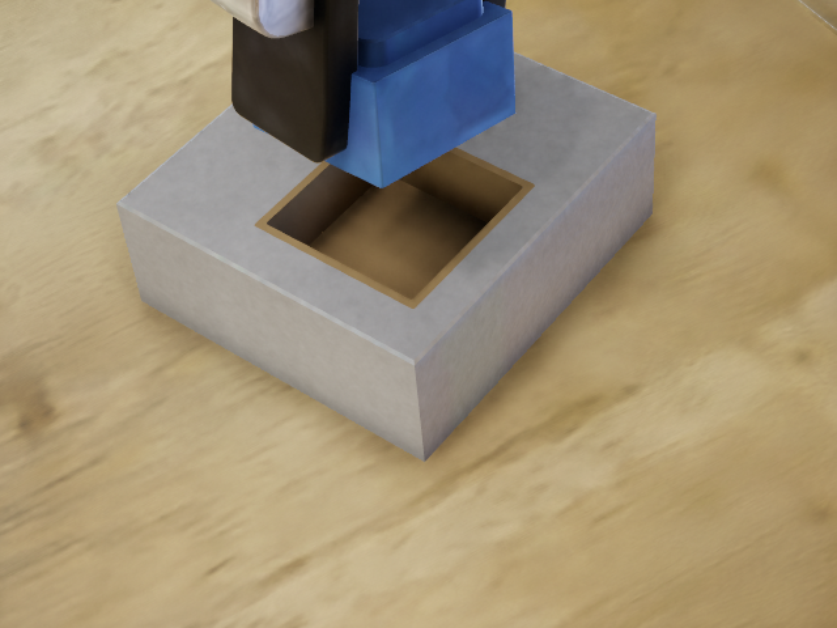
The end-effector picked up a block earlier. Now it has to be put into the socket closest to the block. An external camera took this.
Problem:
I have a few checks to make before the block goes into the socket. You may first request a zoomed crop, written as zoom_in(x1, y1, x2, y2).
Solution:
zoom_in(130, 0, 650, 520)
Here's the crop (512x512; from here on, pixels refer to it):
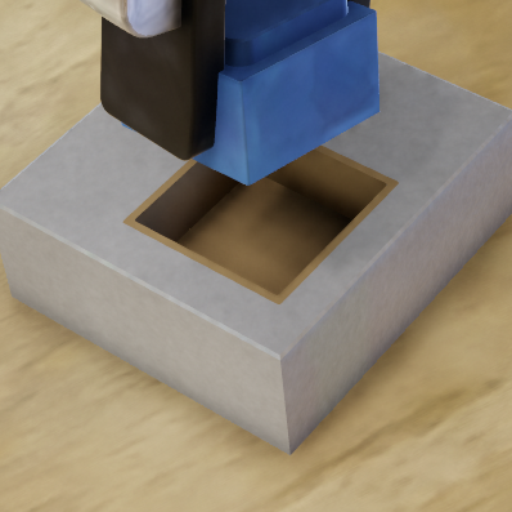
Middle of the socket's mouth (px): (261, 202)
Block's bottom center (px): (250, 118)
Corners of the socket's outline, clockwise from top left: (133, 220), (246, 116), (387, 184), (277, 295)
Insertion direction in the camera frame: [0.07, 0.66, 0.74]
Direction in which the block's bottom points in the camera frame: [0.06, 0.82, 0.57]
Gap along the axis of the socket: 25.4 mm
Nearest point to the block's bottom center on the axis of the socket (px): (250, 98)
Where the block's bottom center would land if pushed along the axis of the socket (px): (261, 222)
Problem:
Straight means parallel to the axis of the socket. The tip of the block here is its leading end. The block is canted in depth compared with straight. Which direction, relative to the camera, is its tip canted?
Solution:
Toward the camera
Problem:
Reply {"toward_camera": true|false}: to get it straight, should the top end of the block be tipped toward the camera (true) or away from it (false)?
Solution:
{"toward_camera": true}
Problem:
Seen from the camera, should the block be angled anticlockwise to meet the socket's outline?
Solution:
Yes
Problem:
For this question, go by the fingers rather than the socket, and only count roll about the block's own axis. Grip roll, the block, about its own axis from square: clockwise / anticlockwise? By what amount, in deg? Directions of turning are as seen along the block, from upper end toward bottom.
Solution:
Clockwise, 2°
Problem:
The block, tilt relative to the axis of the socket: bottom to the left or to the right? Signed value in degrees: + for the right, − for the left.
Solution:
-1
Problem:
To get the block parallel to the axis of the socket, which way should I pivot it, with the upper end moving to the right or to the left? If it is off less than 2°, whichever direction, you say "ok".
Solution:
ok
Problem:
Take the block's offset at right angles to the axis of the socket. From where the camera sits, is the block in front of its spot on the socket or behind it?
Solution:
in front
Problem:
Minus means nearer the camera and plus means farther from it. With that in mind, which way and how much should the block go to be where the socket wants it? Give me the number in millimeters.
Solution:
+5.2 mm
